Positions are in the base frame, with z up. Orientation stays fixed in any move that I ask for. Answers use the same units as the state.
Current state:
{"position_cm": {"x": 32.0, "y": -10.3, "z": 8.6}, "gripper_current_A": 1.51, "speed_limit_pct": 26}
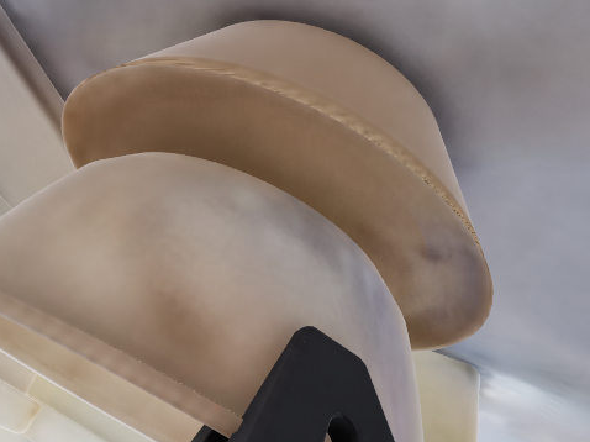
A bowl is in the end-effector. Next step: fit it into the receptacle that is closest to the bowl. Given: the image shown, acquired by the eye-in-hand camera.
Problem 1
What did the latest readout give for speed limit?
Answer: 26%
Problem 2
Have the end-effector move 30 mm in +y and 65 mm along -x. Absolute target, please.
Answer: {"x": 25.5, "y": -7.3, "z": 8.6}
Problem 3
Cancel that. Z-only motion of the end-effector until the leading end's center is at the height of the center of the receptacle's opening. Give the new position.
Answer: {"x": 32.0, "y": -10.3, "z": 8.3}
